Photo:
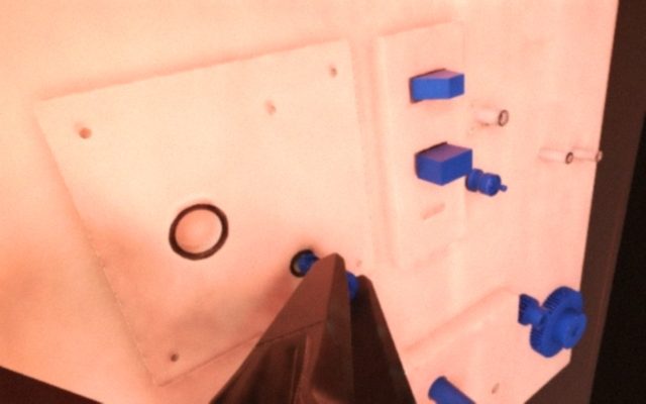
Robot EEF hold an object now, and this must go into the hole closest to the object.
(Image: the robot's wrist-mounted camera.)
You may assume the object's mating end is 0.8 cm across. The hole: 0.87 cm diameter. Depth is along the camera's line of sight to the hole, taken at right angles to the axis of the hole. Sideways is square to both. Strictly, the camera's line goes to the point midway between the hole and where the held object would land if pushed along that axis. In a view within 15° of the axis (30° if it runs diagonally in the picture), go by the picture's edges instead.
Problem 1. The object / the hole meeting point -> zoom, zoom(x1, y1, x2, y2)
zoom(230, 180, 340, 290)
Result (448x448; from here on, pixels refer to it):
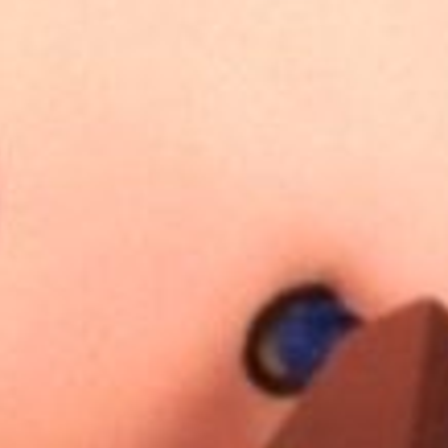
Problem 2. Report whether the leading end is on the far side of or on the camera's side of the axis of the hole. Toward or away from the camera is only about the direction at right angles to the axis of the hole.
camera's side
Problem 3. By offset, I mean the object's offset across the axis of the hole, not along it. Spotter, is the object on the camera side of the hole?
Yes
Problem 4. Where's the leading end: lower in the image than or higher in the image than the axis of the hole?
higher
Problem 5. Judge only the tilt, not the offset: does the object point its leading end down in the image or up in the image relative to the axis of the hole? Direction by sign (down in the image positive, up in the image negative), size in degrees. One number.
1
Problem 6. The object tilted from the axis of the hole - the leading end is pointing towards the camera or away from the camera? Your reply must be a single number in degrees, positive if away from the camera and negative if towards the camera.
6
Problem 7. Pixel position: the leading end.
[313, 336]
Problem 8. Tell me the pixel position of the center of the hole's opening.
[296, 340]
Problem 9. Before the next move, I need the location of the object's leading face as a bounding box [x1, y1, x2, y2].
[276, 296, 350, 375]
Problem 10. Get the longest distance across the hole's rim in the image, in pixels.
82 px
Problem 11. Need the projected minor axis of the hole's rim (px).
62 px
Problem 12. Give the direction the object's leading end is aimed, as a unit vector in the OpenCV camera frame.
[-0.47, -0.21, 0.86]
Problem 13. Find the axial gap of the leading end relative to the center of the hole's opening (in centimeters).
1.40 cm
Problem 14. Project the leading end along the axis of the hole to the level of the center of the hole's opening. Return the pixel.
[246, 283]
